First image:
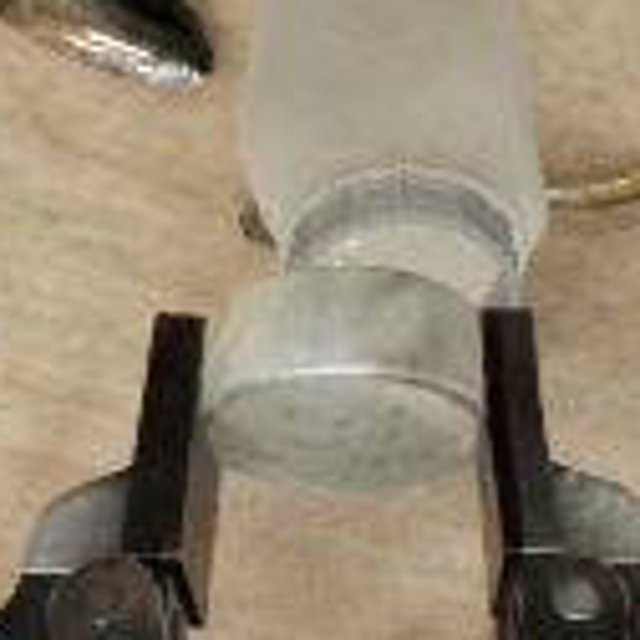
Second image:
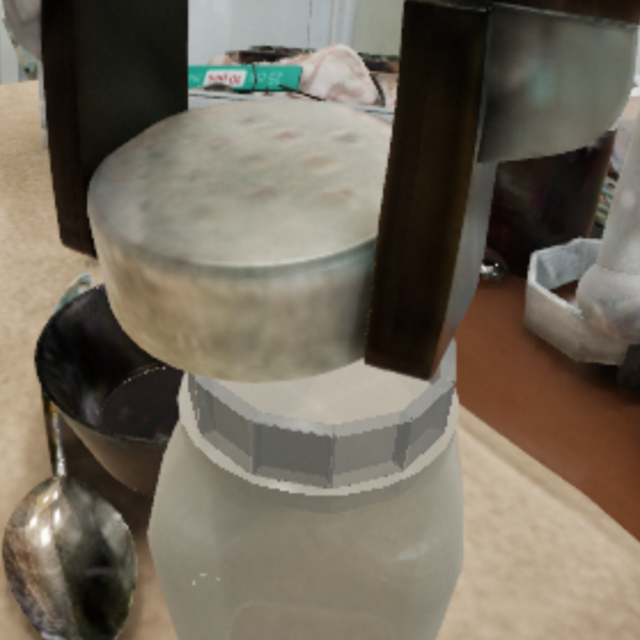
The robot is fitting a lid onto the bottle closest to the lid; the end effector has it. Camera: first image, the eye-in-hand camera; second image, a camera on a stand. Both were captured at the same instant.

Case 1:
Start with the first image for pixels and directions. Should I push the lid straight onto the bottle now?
Not yet. Tilt the lid's rear end 10° towards the camera, pivoting on its leading end. Move the lid 8.6 mm right. Then push it straight on.
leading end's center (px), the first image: (345, 342)
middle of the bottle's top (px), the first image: (403, 302)
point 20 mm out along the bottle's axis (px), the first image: (406, 410)
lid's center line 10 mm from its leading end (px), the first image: (345, 404)
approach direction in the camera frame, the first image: [-0.01, -0.79, 0.61]
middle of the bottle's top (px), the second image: (322, 341)
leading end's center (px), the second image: (266, 270)
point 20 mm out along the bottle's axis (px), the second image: (332, 198)
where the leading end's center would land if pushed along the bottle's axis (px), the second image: (265, 321)
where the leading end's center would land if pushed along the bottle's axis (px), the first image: (345, 302)
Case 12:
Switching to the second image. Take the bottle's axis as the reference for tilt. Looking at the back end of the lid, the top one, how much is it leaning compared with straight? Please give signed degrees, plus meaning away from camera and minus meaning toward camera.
-9°
